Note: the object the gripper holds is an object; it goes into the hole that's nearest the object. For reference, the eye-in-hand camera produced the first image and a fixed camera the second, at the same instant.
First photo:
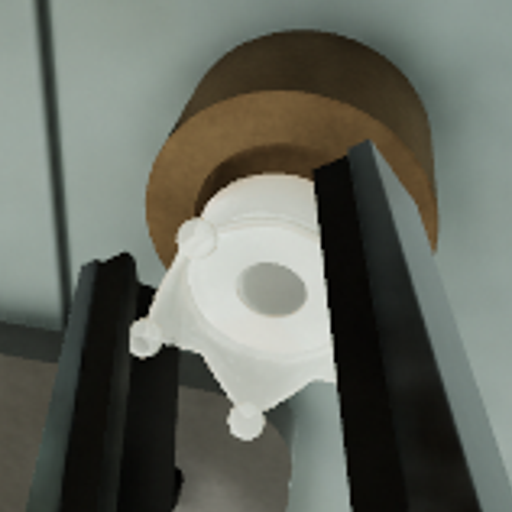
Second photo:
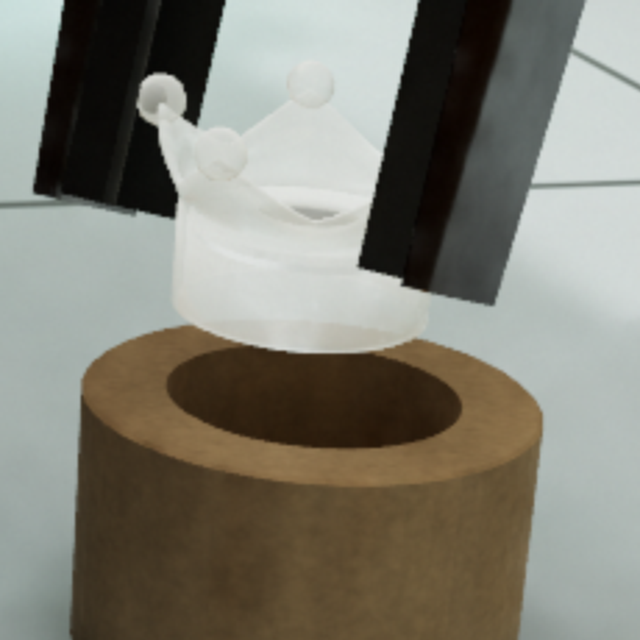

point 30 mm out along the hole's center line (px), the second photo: [330, 205]
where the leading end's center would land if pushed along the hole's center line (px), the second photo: [293, 394]
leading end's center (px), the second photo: [300, 309]
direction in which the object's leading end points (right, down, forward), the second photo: [-0.12, 0.91, 0.39]
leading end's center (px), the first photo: [281, 248]

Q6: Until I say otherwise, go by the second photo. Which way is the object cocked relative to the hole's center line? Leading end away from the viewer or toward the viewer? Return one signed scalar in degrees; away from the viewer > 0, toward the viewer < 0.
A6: 0
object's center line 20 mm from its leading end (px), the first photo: [267, 306]
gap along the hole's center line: 14 mm
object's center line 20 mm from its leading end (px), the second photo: [311, 181]
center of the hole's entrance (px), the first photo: [286, 227]
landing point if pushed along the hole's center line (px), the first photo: [288, 215]
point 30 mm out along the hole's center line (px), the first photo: [268, 307]
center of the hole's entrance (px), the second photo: [315, 394]

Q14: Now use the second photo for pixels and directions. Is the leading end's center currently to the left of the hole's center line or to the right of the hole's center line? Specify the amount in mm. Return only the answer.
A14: 3 mm left

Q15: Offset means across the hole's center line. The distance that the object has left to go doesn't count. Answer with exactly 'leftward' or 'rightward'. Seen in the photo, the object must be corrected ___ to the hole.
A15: rightward
